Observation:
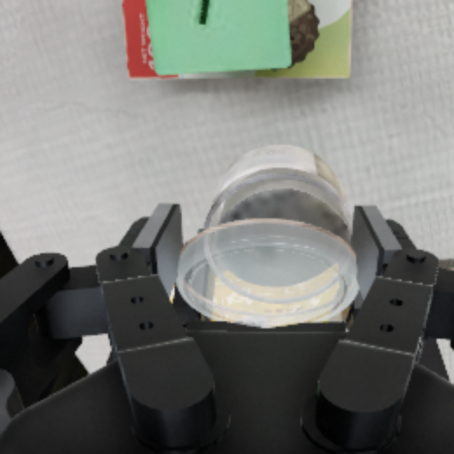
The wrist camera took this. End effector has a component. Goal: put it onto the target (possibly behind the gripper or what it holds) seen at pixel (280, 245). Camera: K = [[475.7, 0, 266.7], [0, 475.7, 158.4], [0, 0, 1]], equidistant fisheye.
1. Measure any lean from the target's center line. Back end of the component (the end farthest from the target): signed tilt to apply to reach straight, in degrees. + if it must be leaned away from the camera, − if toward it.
-22°
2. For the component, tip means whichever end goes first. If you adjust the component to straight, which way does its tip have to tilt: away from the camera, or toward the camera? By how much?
Away from the camera, 22 degrees
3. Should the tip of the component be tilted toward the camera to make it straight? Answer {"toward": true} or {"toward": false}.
{"toward": false}
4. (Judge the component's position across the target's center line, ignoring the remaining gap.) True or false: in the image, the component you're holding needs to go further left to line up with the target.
False
